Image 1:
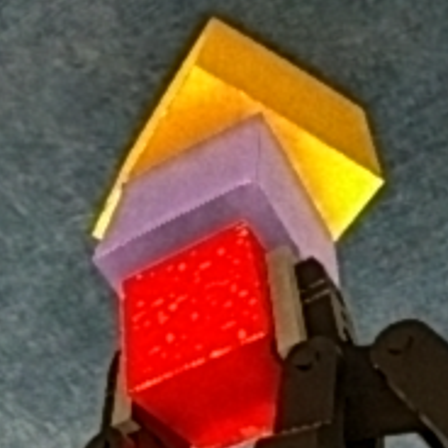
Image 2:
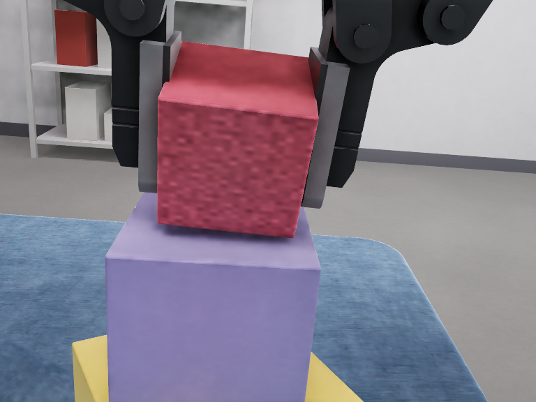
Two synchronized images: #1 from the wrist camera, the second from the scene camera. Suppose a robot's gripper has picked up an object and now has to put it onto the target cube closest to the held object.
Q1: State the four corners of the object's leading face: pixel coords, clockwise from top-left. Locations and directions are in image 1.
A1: (120, 280), (244, 219), (304, 301), (191, 351)
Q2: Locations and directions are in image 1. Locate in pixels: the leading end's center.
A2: (215, 291)
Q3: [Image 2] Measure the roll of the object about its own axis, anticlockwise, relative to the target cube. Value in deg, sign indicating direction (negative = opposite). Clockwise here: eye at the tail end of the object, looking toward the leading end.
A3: -0.9
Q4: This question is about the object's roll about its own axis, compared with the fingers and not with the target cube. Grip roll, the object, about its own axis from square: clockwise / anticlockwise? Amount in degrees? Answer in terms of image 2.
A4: 1.8° clockwise
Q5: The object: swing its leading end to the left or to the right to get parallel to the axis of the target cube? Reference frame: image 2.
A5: Right
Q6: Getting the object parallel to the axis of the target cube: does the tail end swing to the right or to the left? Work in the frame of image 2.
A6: Left
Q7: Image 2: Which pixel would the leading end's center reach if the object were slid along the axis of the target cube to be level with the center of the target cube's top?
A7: (229, 216)
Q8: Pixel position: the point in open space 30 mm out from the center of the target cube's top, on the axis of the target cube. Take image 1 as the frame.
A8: (209, 363)
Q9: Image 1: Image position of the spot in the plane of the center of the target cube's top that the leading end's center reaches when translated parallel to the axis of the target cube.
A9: (217, 275)
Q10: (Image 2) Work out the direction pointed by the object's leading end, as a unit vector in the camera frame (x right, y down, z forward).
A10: [-0.13, 0.80, 0.59]
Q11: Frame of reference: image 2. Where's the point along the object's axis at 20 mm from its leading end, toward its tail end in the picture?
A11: (237, 128)
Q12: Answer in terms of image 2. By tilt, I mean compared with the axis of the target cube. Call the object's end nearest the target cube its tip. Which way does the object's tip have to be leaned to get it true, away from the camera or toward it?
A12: Toward
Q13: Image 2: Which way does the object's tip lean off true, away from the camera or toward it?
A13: Away
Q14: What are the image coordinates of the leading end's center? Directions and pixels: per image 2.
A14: (231, 192)
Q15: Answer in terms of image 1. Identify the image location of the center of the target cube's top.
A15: (218, 292)
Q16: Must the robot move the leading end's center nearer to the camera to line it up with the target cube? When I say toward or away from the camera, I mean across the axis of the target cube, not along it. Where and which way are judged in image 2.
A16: Yes
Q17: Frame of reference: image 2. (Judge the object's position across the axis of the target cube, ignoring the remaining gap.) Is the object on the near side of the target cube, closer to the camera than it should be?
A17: No
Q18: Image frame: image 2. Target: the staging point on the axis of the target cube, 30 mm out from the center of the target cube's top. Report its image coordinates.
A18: (225, 113)
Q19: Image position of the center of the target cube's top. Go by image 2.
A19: (220, 222)
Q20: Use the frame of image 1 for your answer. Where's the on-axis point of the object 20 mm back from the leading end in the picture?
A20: (225, 352)
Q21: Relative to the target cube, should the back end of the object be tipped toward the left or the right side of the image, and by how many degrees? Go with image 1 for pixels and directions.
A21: Toward the left side, 12.4 degrees
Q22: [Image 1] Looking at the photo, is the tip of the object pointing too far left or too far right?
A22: It's pointing too far left.
